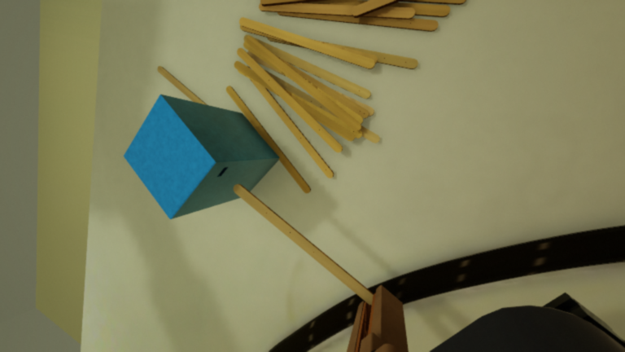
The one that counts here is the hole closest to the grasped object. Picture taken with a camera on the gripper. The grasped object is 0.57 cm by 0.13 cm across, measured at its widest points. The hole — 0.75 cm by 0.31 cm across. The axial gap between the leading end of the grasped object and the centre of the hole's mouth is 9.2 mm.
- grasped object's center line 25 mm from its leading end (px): [268, 214]
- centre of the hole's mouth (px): [222, 172]
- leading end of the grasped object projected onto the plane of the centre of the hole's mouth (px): [224, 173]
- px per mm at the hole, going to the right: 1.9
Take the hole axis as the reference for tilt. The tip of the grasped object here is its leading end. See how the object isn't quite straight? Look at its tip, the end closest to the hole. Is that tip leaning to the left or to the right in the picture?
Left
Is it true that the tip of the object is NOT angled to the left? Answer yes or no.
no
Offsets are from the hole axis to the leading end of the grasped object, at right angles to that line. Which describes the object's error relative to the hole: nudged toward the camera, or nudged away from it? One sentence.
It's nudged away from the camera.
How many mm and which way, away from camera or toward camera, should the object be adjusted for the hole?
4.1 mm toward the camera.
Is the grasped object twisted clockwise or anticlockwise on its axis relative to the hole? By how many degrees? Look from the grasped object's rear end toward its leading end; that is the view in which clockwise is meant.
Hard to tell from this view: probably between 31.0 deg clockwise and 13.0 deg anticlockwise. I'd look again from closer, or from another side.
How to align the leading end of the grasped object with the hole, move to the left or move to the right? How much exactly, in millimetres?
left, 0.3 mm
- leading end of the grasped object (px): [234, 186]
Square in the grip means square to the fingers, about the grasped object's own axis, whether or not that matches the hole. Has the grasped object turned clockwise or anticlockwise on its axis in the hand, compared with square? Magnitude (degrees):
Unclear from this view: probably between 16.0 deg clockwise and 28.0 deg anticlockwise. A closer look or another angle would help.
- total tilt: 10.5 deg
